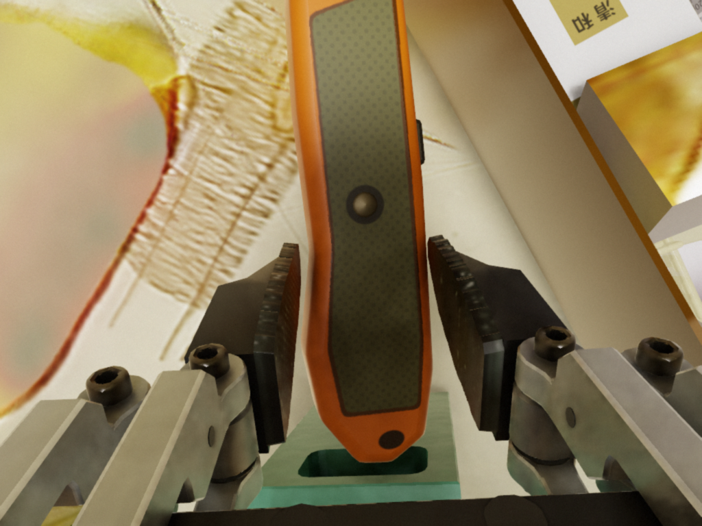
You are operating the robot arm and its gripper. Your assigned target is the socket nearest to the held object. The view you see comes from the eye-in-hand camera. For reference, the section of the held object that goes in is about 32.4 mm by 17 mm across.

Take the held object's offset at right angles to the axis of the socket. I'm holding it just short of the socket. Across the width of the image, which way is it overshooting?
To the right.
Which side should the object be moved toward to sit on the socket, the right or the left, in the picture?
left
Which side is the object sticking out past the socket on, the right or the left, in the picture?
right
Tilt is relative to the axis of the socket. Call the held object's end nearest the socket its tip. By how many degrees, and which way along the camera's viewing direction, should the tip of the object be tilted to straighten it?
9° toward the camera
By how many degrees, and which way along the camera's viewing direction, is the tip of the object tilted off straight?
9° away from the camera
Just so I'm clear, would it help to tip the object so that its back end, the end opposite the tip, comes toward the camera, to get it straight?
No
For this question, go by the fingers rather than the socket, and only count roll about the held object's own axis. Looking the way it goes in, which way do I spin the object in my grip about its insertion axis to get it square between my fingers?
Clockwise
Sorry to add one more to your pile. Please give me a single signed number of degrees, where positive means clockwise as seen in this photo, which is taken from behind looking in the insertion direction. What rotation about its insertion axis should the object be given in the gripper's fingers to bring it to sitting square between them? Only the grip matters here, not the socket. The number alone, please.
12
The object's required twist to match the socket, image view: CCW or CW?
CW
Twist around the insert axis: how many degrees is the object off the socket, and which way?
21°, counterclockwise
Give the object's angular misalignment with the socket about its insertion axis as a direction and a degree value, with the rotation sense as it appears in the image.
anticlockwise 21 deg
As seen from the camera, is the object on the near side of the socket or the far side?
near
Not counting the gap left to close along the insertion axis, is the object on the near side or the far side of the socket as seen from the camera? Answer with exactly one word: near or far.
near
